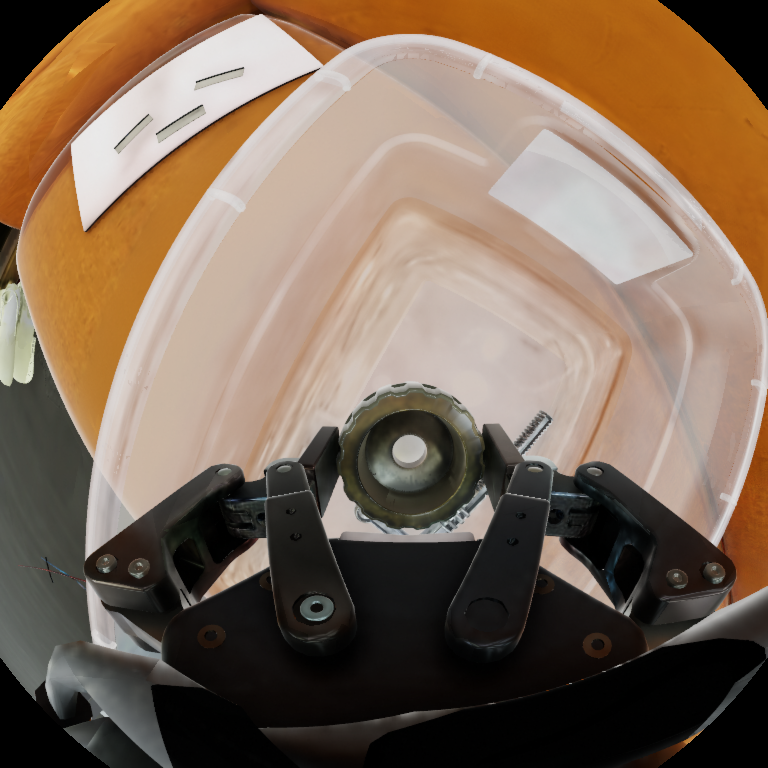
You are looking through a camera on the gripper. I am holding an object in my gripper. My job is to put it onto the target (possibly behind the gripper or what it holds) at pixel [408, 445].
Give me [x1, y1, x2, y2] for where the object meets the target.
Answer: [290, 340, 510, 560]
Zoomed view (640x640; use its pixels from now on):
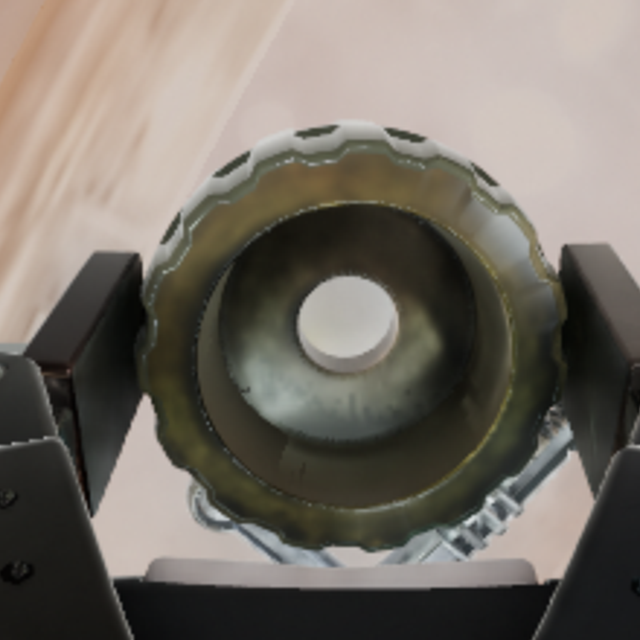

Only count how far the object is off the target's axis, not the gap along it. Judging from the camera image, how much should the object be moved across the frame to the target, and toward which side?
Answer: 1.1 mm toward the right

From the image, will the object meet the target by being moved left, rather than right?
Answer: No

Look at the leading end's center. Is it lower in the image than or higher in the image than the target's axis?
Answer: higher

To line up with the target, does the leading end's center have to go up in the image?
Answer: no

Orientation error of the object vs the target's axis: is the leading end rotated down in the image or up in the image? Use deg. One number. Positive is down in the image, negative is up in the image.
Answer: +1
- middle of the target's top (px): (343, 305)
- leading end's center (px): (344, 310)
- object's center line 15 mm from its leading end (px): (350, 334)
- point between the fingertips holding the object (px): (356, 301)
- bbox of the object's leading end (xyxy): [157, 121, 529, 483]
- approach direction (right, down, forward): [0.02, -0.06, 1.00]
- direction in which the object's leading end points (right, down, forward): [0.02, -0.04, 1.00]
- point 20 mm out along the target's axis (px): (349, 335)
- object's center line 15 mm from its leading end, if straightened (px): (350, 335)
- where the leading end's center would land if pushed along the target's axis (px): (338, 279)
